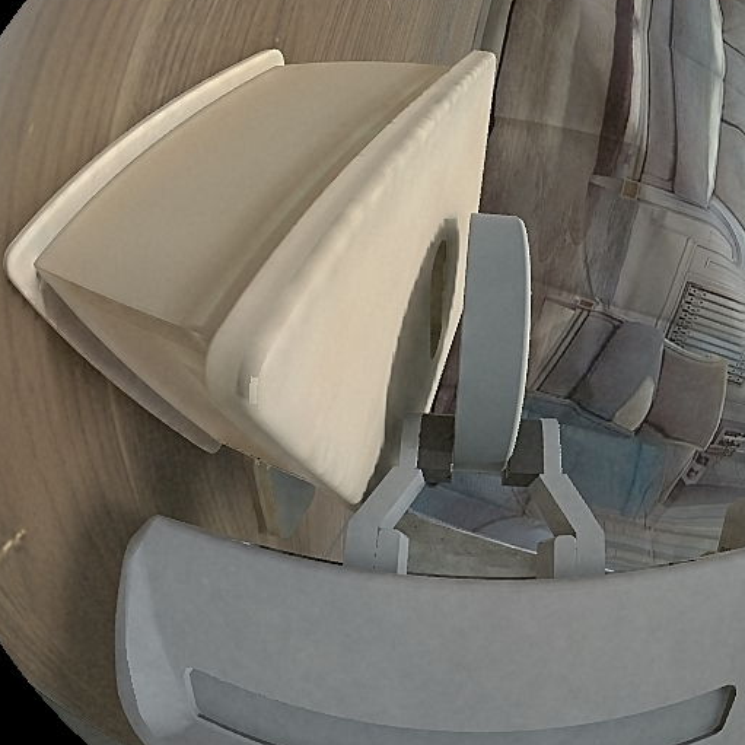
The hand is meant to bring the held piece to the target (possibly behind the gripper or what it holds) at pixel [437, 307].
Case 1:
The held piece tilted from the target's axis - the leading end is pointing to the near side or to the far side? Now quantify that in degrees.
4° to the near side
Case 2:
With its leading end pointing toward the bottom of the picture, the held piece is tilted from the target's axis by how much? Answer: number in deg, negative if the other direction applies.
10
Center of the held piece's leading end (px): (462, 341)
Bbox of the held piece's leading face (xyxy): [452, 213, 471, 470]
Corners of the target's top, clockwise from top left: (498, 50), (468, 293), (390, 531), (244, 401)
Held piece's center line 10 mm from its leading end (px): (491, 343)
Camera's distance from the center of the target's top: 13.8 cm
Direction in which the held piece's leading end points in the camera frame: [-1.00, -0.07, 0.04]
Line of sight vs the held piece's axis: 89°
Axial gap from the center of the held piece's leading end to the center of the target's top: 12.7 mm
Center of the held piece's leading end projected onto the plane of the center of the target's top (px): (427, 332)
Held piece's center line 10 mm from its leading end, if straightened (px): (491, 348)
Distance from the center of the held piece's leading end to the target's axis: 12.0 mm
